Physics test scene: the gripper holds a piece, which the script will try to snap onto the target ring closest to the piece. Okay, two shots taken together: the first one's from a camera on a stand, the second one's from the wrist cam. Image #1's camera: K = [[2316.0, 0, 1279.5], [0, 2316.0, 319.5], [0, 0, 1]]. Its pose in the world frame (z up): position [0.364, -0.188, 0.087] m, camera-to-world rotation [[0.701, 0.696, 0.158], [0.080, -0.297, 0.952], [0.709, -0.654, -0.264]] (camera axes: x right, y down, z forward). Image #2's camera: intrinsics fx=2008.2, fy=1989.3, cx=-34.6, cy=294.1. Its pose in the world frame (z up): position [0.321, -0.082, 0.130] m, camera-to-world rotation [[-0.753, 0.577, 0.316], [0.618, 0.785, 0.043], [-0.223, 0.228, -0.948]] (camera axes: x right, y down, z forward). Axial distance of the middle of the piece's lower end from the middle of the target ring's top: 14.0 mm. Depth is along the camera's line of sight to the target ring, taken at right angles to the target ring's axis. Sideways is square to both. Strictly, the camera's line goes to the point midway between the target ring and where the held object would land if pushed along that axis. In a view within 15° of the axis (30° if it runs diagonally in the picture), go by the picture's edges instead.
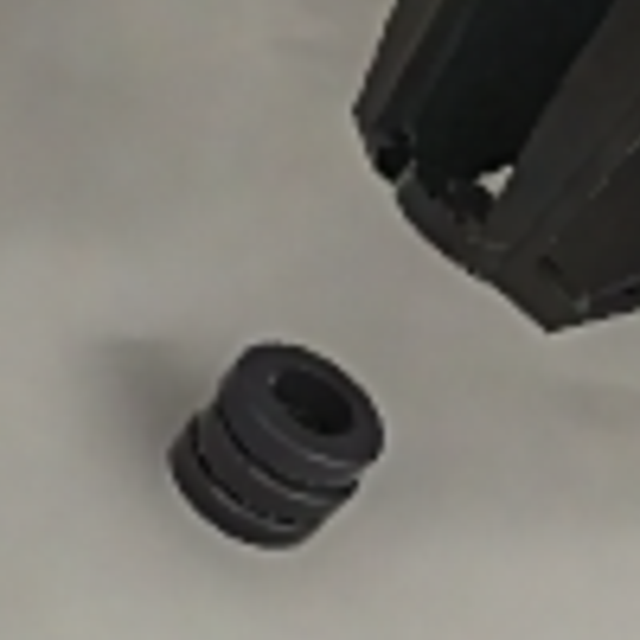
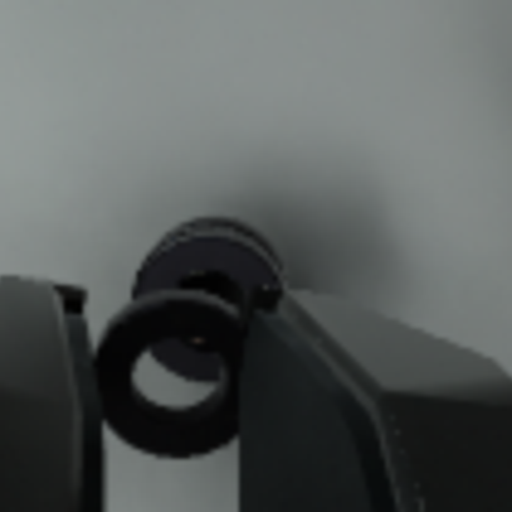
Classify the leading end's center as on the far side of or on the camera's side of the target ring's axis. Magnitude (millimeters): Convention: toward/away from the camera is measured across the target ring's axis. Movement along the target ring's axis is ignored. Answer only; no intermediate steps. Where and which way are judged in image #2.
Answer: 0.1 mm to the camera's side
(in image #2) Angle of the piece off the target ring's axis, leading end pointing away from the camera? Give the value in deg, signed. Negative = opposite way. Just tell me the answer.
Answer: -3
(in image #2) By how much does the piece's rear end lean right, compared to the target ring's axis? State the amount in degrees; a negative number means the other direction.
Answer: 12
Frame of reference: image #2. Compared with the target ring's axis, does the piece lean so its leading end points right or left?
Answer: left
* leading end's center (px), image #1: (462, 241)
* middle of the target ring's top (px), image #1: (314, 401)
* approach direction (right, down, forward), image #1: [-0.71, 0.65, 0.26]
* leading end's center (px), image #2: (176, 366)
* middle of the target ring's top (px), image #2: (209, 312)
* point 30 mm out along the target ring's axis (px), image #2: (140, 459)
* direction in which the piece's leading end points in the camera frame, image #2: [0.05, -0.35, 0.94]
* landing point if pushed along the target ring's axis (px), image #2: (205, 307)
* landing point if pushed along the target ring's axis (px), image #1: (312, 403)
